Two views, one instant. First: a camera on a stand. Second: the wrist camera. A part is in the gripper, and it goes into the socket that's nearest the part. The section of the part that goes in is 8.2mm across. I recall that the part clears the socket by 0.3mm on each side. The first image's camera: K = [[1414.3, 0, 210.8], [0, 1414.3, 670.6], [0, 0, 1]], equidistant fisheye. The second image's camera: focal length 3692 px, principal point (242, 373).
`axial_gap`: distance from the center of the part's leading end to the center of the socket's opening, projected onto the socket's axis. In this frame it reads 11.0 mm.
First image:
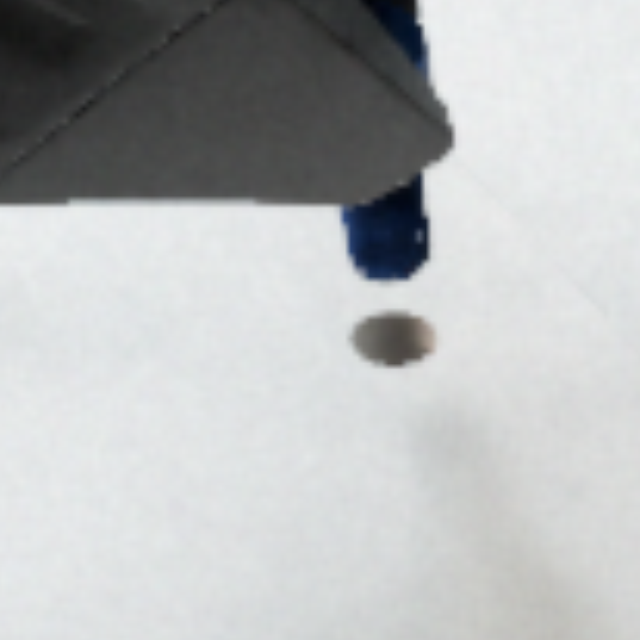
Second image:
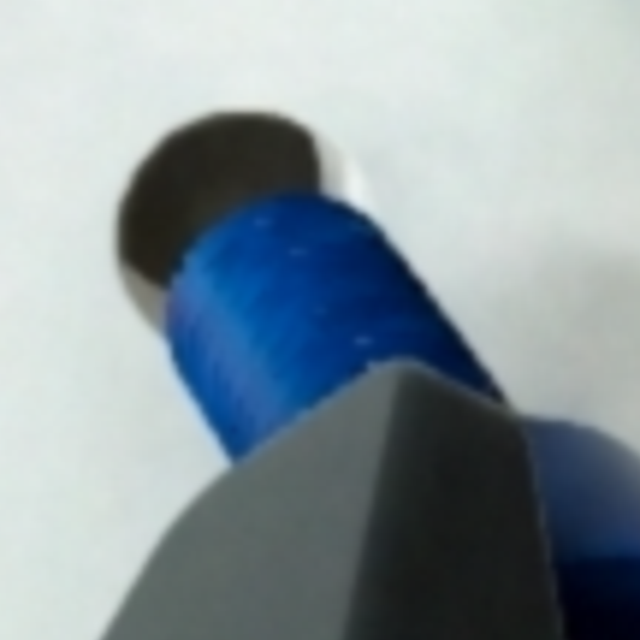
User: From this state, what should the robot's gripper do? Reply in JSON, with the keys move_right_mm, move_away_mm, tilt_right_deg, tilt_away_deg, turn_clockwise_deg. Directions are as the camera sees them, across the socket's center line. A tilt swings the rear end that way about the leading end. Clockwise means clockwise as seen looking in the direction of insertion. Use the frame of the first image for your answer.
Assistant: {"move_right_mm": 0.4, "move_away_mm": 0.2, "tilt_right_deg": 6, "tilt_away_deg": 18, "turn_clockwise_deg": 0}
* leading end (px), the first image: (390, 250)
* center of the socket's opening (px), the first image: (394, 337)
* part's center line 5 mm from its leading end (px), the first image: (384, 219)
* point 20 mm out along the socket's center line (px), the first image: (393, 172)
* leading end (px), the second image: (278, 299)
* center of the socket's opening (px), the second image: (245, 237)
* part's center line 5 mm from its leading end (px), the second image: (322, 366)
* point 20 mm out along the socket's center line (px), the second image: (313, 335)
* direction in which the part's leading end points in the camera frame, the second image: [-0.27, -0.44, 0.86]
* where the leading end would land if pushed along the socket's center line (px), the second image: (243, 248)
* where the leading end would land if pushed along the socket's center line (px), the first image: (391, 338)
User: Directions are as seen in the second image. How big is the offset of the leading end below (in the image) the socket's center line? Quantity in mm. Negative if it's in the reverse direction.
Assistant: 0.4
